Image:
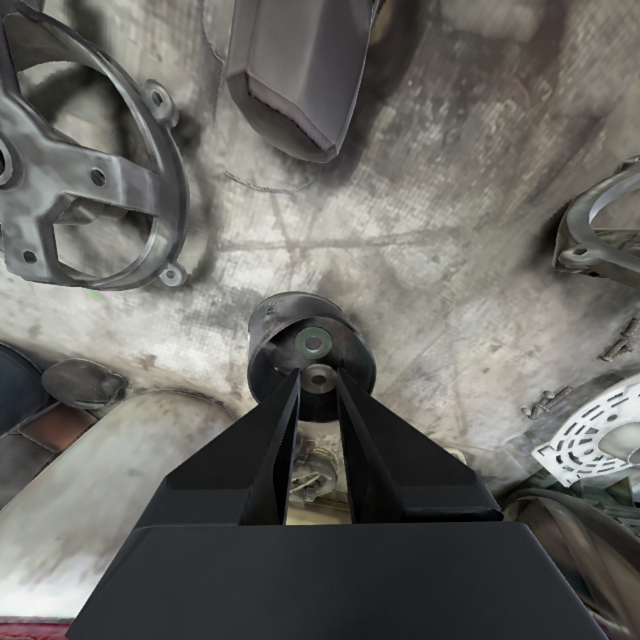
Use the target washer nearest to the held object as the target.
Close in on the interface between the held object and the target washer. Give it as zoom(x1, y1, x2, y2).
zoom(260, 300, 360, 400)
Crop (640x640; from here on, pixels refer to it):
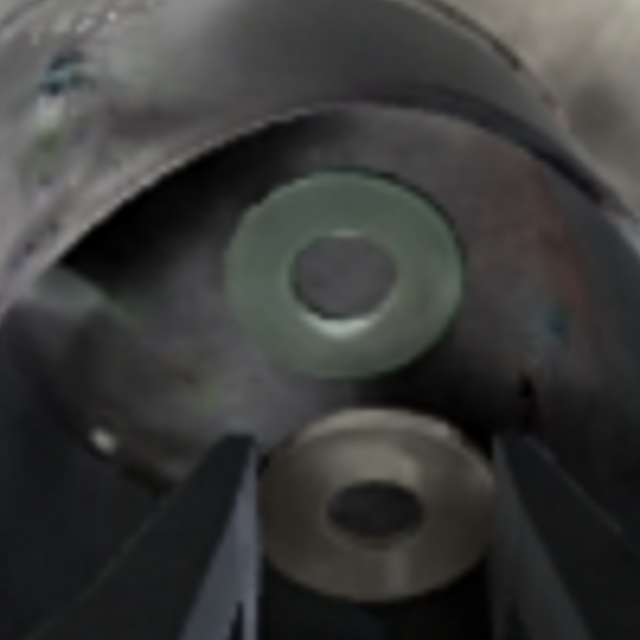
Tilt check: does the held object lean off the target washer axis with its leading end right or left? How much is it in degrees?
Right, 1.0 degrees
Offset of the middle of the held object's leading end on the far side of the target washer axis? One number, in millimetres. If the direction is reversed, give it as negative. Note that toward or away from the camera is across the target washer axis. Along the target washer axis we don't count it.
9.6
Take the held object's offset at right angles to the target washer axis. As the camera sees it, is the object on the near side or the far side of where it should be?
the far side
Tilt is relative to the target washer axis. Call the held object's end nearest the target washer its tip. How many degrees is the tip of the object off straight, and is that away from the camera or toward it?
5.3°, toward the camera
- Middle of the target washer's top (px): [346, 280]
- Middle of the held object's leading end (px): [374, 500]
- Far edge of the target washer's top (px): [348, 380]
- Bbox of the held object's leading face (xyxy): [249, 408, 499, 583]
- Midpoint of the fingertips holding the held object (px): [374, 486]
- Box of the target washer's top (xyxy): [224, 172, 467, 380]
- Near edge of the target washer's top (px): [343, 172]
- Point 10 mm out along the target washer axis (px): [346, 334]
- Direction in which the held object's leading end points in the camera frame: [-0.02, -0.51, 0.86]
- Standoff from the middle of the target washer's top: 23.5 mm
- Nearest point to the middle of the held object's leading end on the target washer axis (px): [347, 419]
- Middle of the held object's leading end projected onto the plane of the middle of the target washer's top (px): [368, 352]
